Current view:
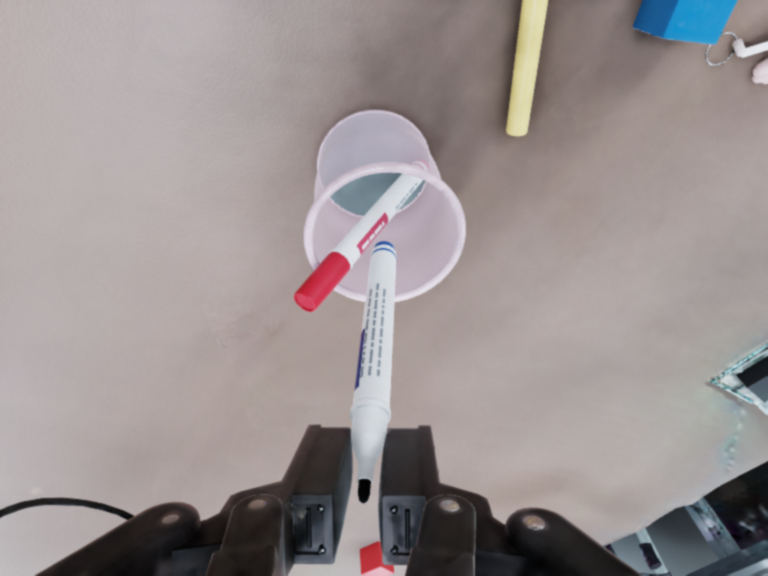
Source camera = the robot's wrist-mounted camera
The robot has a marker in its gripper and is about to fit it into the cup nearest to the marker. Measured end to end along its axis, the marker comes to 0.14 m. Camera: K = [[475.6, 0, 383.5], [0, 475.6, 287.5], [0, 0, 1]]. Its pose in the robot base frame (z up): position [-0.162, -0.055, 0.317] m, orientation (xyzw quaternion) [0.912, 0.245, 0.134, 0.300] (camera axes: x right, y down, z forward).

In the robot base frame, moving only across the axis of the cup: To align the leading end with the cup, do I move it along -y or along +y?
+y

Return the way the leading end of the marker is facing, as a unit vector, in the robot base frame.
[0.11, 0.09, -0.99]

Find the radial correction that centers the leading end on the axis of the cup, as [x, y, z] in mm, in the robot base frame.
[0.1, 2.7, 0.0]

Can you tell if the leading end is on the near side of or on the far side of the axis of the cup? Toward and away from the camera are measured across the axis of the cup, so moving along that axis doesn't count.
Far side

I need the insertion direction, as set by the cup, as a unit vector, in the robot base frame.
[0.00, 0.00, -1.00]

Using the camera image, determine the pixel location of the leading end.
(384, 249)

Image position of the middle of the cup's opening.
(386, 242)

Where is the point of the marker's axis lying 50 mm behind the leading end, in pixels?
(379, 310)

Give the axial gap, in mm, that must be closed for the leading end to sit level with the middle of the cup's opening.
3.8 mm

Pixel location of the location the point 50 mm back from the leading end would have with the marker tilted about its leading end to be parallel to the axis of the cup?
(394, 309)

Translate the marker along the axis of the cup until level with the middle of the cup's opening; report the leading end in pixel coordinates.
(383, 245)
